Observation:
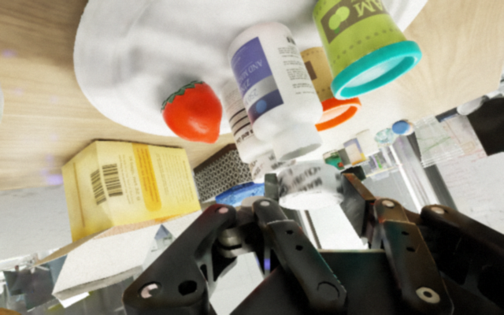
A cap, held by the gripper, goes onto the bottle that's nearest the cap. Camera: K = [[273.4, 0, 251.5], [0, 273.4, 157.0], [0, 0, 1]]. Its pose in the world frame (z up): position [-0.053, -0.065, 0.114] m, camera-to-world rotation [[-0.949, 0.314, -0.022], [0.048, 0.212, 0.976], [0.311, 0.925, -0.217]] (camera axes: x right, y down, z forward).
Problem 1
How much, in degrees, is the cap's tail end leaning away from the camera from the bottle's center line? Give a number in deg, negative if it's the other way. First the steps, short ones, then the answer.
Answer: If it were straight, the cap would be seen about 85° from end-on
It's seen about 69° from end-on
Its tail end leans 85 - 69 = 16° nearer to the camera, so its leading end points further from the camera
Answer: -16
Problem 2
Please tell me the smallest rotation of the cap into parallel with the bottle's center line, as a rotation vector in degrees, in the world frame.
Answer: [-13, -17, 0]
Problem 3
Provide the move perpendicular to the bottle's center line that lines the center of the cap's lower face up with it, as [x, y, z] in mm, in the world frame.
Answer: [0.0, -0.2, 0.0]
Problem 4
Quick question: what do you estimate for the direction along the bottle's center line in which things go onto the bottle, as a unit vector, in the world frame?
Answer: [0.00, 0.00, -1.00]
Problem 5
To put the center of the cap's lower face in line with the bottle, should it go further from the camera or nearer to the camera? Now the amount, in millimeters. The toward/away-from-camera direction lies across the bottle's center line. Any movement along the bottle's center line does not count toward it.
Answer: Can't tell exactly from this view: probably between 13.0 mm nearer and 2.0 mm further. I'd look again from closer, or from another side.
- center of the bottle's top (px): [299, 152]
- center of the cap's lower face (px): [307, 174]
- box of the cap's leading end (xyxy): [277, 161, 339, 184]
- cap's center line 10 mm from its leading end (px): [309, 189]
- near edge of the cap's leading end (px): [305, 162]
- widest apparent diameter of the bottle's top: 50 px
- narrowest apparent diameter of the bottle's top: 9 px
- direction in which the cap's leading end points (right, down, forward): [0.00, -0.91, 0.42]
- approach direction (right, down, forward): [-0.31, -0.93, 0.22]
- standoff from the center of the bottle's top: 14.2 mm
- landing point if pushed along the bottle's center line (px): [299, 153]
